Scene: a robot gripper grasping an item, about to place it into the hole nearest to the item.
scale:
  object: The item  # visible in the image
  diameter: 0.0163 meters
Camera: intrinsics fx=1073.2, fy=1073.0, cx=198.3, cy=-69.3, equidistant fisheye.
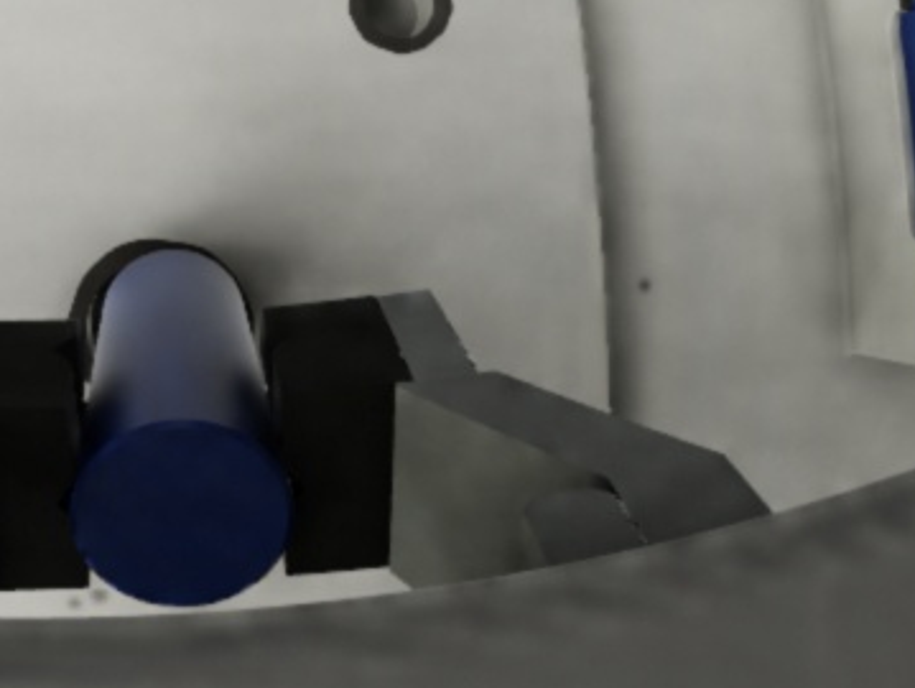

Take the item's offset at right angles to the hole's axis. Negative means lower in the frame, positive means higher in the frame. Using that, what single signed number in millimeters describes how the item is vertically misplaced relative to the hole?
+2 mm

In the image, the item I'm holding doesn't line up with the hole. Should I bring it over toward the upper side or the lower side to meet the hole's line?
lower

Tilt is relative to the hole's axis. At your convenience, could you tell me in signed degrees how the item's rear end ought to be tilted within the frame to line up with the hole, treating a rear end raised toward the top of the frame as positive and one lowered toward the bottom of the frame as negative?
+10°

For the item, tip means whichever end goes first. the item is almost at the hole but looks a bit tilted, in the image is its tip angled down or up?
its tip is angled up.

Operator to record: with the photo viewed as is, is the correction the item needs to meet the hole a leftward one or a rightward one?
Leftward

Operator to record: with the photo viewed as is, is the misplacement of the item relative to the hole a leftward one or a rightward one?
Rightward

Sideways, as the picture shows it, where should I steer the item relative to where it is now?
Further left
